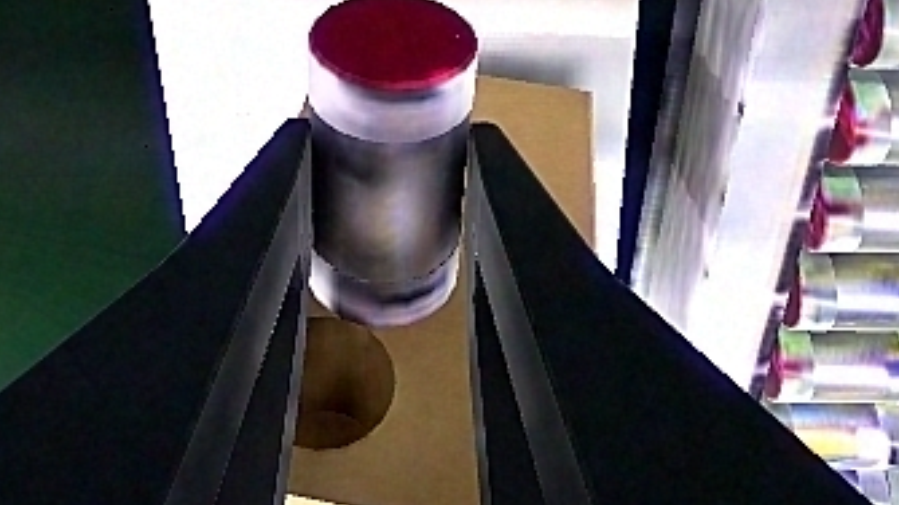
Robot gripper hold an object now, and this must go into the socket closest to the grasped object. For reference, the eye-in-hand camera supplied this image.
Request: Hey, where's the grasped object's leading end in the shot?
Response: (381,266)
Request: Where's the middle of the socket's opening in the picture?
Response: (322,378)
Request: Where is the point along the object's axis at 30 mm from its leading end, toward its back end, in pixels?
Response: (392,62)
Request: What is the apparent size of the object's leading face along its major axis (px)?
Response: 153 px
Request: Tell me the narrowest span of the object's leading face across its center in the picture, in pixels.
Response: 118 px
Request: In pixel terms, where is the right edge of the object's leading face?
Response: (457,269)
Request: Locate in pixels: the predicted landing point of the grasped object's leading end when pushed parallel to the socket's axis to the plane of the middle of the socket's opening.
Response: (372,382)
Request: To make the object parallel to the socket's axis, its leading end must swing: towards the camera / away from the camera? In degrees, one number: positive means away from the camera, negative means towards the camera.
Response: 3
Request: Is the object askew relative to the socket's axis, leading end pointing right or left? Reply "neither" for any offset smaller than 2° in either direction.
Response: neither
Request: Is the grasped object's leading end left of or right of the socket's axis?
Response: right
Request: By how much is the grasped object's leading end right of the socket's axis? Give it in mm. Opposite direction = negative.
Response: 7
